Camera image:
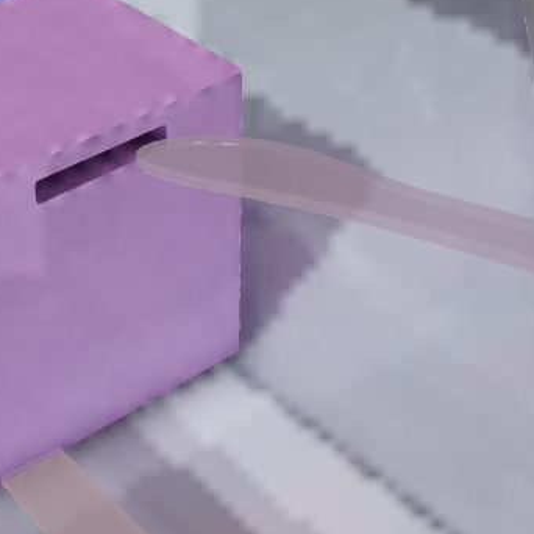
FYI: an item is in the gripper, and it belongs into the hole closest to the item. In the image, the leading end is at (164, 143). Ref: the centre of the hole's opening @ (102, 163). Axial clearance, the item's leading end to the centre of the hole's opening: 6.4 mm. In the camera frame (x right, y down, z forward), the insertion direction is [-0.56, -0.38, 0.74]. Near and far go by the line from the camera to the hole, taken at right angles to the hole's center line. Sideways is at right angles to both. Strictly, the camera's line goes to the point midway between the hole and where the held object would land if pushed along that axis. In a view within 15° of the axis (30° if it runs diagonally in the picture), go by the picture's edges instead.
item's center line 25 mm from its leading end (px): (269, 172)
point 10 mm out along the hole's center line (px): (143, 193)
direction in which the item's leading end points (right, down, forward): [-0.48, -0.10, 0.87]
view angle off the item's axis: 35 degrees
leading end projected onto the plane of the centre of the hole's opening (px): (138, 126)
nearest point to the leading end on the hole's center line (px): (128, 182)

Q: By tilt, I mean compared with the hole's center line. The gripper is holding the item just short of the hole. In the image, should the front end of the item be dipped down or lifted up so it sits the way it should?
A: up

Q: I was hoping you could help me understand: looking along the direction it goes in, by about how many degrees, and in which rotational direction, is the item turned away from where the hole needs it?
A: 12° clockwise

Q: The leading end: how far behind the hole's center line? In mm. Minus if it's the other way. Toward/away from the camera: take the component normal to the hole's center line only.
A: 1.7

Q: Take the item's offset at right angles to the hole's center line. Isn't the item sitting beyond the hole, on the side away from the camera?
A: Yes

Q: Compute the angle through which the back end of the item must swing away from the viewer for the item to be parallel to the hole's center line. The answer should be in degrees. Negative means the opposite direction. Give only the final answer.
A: 15

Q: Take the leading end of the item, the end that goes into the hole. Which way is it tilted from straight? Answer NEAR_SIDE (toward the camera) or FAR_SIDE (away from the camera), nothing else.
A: FAR_SIDE
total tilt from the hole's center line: 19 degrees
